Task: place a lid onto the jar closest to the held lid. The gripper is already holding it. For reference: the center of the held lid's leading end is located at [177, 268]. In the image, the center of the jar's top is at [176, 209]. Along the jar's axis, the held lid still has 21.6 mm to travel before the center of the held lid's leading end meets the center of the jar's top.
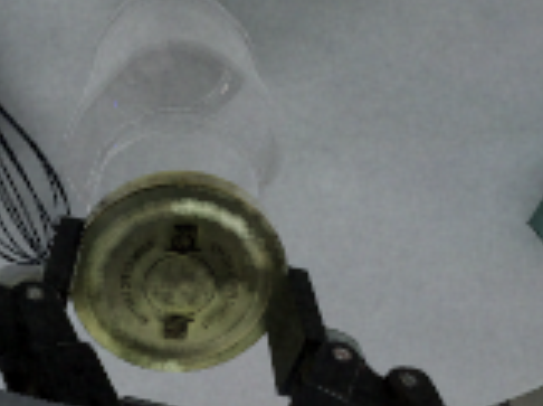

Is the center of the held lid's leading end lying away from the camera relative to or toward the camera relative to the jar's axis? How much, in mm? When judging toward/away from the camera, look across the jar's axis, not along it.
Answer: Away, 9 mm
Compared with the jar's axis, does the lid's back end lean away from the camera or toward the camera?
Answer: Toward
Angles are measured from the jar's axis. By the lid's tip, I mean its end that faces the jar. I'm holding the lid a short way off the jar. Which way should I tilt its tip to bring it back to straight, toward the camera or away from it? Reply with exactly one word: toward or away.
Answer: toward
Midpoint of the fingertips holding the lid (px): [179, 257]
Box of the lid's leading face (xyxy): [71, 169, 282, 353]
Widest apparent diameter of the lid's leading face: 211 px
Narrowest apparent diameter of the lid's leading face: 183 px
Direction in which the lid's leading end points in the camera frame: [-0.01, -0.33, 0.94]
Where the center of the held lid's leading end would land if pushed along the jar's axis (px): [176, 230]
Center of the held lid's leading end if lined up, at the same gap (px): [177, 246]
